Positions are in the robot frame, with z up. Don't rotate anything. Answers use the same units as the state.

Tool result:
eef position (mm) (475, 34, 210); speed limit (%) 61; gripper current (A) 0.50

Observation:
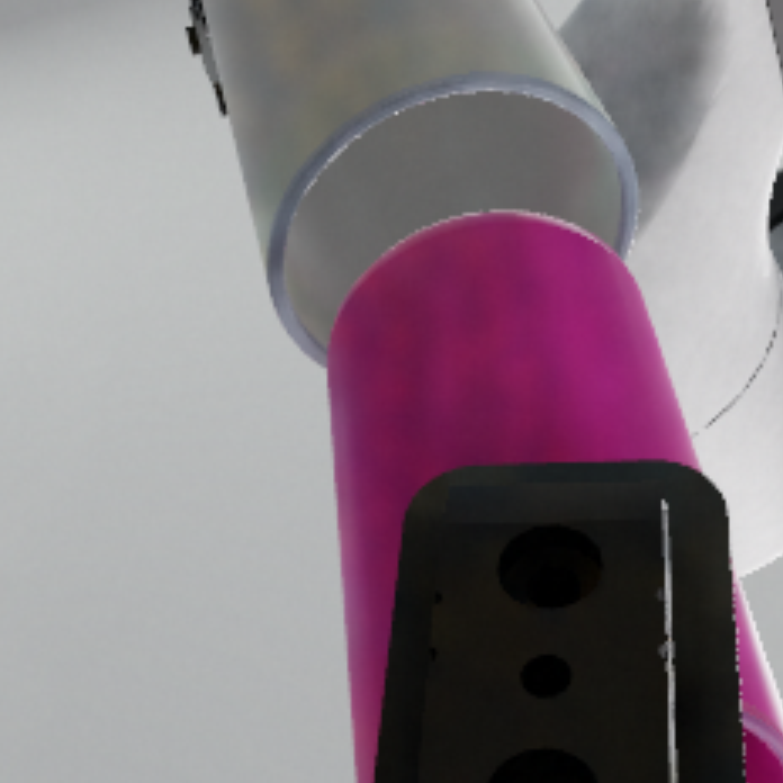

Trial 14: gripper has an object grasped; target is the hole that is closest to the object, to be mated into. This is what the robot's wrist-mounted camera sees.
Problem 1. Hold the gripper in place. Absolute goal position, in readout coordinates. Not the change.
(475, 34, 210)
